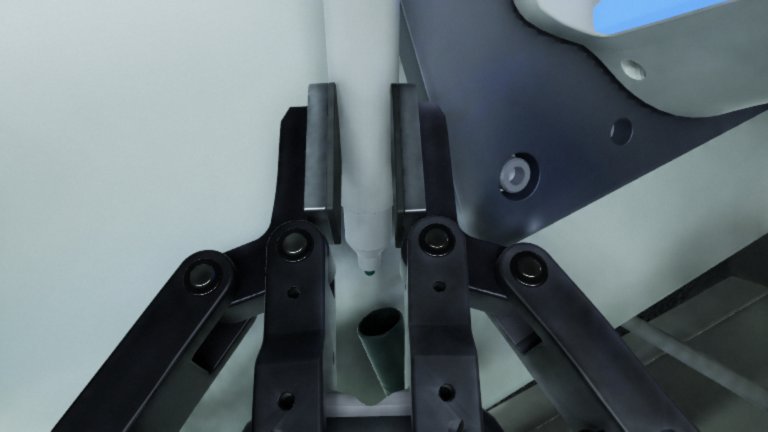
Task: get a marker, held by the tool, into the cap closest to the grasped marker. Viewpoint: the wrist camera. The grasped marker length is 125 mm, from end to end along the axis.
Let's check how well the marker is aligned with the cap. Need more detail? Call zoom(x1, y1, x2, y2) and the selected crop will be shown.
zoom(290, 220, 450, 380)
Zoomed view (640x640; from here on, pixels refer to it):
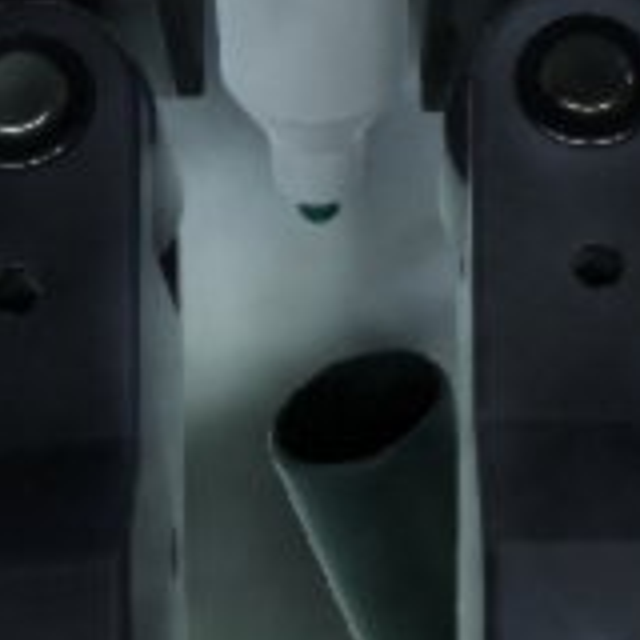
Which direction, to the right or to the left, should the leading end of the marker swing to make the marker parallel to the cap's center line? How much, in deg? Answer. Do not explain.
right, 16°
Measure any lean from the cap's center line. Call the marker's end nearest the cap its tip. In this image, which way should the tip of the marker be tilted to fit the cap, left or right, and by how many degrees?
Right, 16 degrees
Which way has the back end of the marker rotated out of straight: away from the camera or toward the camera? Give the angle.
Toward the camera, 16°
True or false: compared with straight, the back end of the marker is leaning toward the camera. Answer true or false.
true
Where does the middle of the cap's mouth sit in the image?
[358, 407]
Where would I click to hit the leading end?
[319, 216]
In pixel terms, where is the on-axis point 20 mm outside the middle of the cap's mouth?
[277, 218]
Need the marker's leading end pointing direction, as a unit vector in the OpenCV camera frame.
[0.00, 0.83, 0.56]
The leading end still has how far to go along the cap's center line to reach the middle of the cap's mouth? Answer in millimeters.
17.9 mm
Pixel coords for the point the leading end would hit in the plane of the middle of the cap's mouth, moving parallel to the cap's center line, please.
[389, 384]
